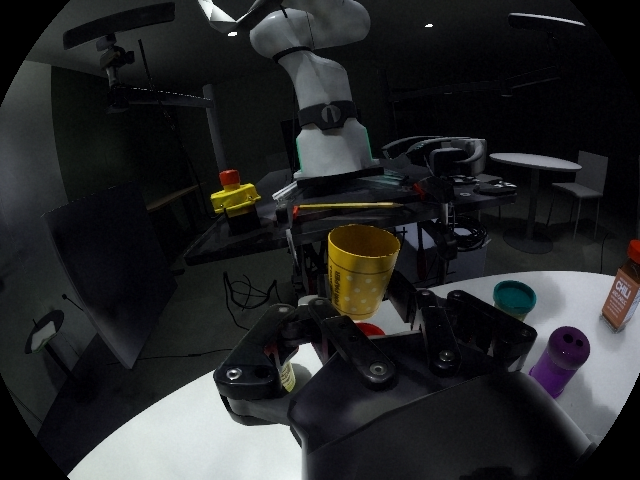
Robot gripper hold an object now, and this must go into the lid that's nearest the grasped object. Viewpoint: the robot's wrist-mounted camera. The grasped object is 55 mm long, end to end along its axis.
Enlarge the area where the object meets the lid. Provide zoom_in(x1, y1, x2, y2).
zoom_in(240, 230, 460, 450)
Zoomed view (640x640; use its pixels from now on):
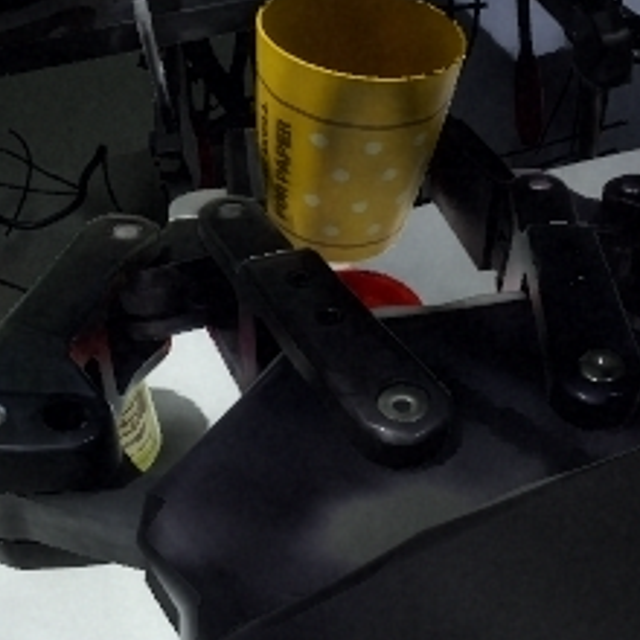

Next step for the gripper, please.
Swing the object's top 13° to the left and 3° away from the viewer, pivoting on its leading end. Move the object 1.4 mm to the left and 6.0 mm toward the viewer. Then slide it straight in.
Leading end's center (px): (332, 216)
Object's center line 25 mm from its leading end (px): (345, 139)
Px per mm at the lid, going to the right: 3.5
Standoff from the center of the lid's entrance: 37.8 mm
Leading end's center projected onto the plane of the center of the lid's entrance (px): (343, 313)
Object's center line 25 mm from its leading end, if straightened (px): (321, 137)
